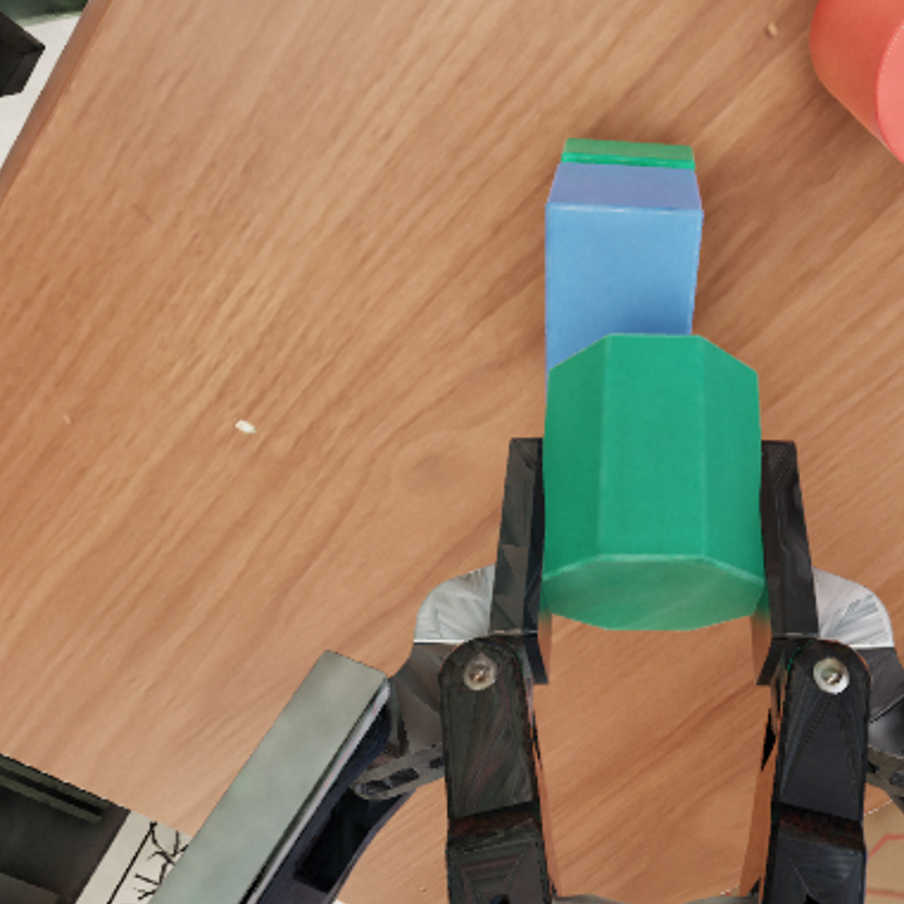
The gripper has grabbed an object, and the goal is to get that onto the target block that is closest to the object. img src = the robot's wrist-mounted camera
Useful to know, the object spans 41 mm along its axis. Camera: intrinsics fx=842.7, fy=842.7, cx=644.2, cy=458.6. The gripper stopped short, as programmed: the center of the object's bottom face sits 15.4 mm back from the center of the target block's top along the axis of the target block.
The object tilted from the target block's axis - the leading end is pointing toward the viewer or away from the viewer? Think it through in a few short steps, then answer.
If it were straight, the object would be seen about 29° from end-on
It's seen about 58° from end-on
Its back end leans 58 - 29 = 29° away from the viewer, so its leading end points toward the viewer
Final answer: toward
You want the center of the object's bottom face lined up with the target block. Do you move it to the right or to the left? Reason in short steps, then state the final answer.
Leading end at [652, 391], target block at [617, 353]
Gap along the axis ≈ 15.4 mm
Pushed straight on, it lands at [651, 355]
Its miss has a component of 34.1 px to the right
Scale that way ≈ 4.93 px/mm
Offset = 34.1 / 4.93 = 6.9 mm
Final answer: left
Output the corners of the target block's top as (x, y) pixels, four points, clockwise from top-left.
[544, 201], [704, 211], [677, 478], [544, 471]
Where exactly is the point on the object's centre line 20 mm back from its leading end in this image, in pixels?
[652, 487]
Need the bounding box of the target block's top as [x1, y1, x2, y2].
[544, 201, 704, 478]
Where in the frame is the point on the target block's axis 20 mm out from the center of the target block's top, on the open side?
[614, 402]
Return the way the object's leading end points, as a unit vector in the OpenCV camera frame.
[0.00, -0.89, 0.46]
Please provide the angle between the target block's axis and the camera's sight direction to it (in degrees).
26
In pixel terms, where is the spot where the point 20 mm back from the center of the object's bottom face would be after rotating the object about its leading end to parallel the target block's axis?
[653, 449]
